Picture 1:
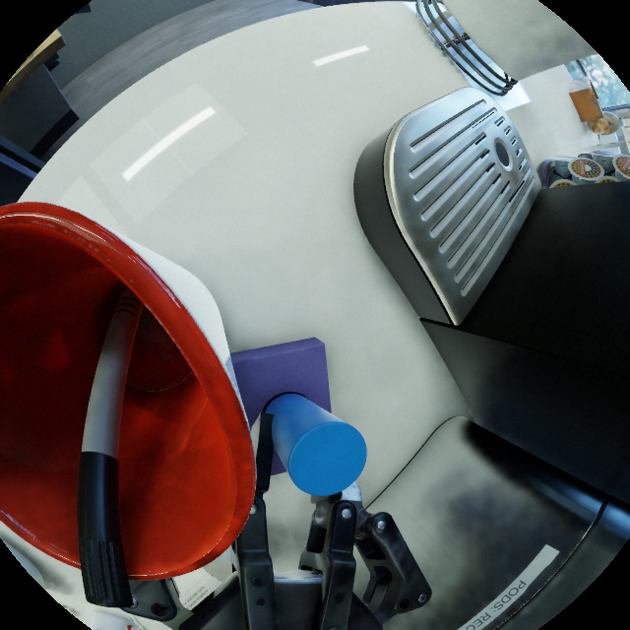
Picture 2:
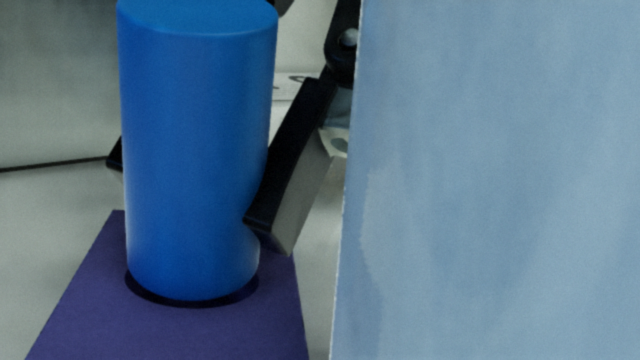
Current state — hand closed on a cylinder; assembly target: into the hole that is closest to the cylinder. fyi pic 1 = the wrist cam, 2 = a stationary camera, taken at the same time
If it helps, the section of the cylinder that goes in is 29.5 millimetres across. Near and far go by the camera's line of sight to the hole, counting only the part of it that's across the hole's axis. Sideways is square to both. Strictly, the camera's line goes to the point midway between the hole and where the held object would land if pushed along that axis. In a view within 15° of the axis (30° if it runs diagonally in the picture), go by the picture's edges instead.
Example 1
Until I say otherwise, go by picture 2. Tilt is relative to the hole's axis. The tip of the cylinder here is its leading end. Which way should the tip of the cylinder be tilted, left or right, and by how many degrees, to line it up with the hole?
Left, 2 degrees
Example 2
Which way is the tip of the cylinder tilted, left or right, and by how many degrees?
Right, 2 degrees
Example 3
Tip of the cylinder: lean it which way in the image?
Left
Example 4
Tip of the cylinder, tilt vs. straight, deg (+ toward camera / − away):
-15°
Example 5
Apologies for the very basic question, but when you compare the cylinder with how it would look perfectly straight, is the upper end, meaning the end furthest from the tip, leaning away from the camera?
No
